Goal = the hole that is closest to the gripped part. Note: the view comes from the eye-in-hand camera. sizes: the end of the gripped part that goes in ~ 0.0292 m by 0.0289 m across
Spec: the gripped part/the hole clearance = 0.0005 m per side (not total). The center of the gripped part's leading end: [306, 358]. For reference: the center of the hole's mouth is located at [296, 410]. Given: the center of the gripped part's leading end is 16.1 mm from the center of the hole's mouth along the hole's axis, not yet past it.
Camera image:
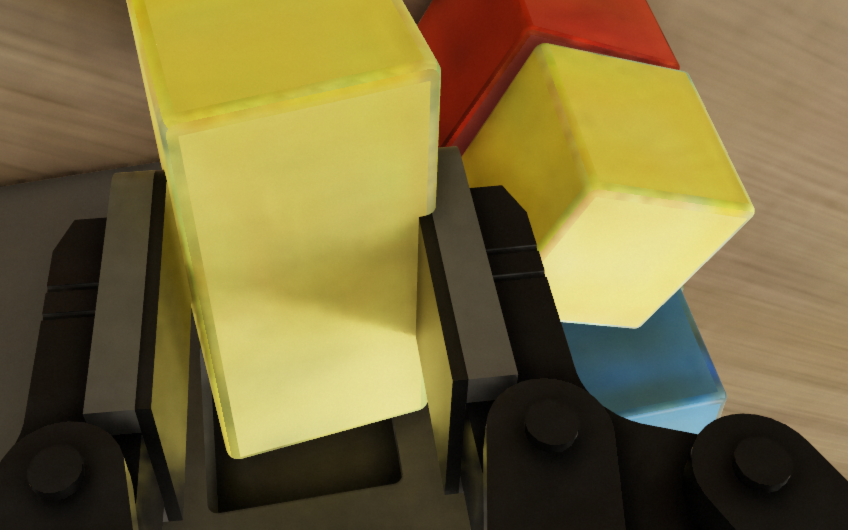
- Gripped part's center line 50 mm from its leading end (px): [280, 96]
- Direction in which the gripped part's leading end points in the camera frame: [0.02, 0.70, 0.71]
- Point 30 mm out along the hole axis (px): [269, 310]
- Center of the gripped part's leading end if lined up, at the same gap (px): [283, 360]
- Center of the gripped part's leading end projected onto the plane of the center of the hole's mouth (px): [317, 408]
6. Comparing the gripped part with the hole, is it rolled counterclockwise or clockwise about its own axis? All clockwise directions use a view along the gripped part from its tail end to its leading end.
Counterclockwise
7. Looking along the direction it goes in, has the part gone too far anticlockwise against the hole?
Yes
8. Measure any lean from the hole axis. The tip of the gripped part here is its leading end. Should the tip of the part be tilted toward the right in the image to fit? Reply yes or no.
yes
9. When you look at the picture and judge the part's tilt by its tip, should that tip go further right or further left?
The tip should go further right.
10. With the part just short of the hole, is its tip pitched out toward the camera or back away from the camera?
Out toward the camera
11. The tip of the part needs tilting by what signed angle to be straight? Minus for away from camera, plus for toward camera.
-6°
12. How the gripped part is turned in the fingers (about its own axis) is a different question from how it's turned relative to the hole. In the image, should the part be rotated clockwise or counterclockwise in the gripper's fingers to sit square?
clockwise
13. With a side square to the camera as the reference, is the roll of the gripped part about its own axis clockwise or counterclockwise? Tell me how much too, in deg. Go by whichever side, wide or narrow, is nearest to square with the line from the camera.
Counterclockwise, 10°
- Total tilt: 7°
